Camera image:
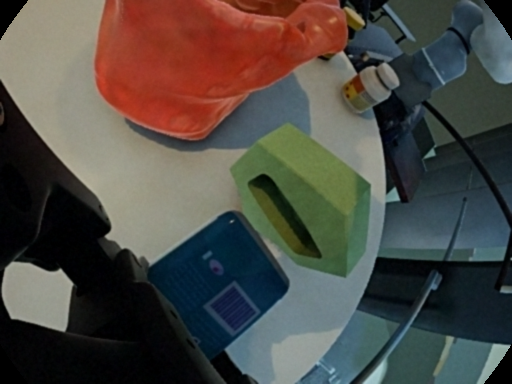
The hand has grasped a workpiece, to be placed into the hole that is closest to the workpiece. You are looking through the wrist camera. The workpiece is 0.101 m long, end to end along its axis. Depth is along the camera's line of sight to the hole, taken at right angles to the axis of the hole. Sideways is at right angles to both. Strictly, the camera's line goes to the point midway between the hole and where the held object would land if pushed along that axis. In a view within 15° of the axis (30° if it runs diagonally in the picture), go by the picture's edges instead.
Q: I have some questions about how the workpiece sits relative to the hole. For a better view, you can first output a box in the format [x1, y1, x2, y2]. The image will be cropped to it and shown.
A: [120, 120, 350, 350]
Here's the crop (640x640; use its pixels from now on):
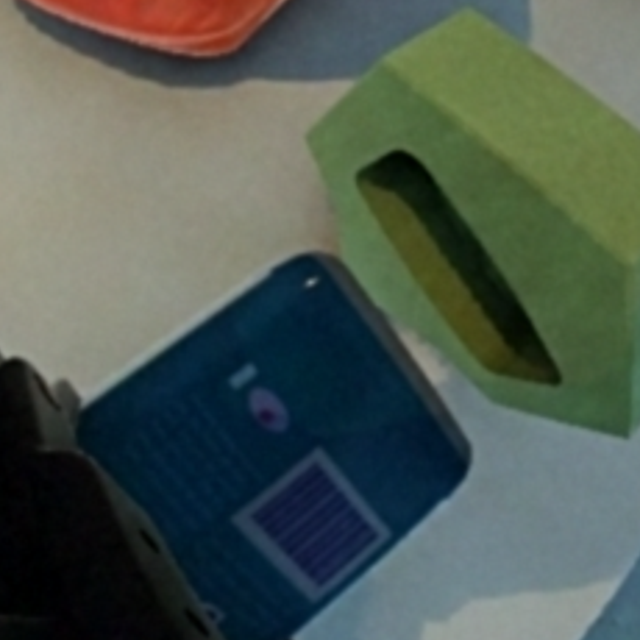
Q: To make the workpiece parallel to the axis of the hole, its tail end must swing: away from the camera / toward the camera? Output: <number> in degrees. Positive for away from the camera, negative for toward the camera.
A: +5
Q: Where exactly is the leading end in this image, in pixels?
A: (383, 355)
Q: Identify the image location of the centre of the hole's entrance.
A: (453, 278)
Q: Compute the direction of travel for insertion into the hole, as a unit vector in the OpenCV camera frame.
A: [0.73, -0.56, 0.39]
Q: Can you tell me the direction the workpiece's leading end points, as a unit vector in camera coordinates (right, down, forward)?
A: [0.72, -0.52, 0.46]
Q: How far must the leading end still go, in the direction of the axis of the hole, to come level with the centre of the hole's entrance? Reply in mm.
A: 25.4 mm
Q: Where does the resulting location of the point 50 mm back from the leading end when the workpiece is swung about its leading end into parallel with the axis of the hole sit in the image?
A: (197, 507)
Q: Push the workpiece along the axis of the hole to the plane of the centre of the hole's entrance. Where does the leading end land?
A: (465, 282)
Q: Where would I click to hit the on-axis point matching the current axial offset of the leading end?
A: (372, 348)
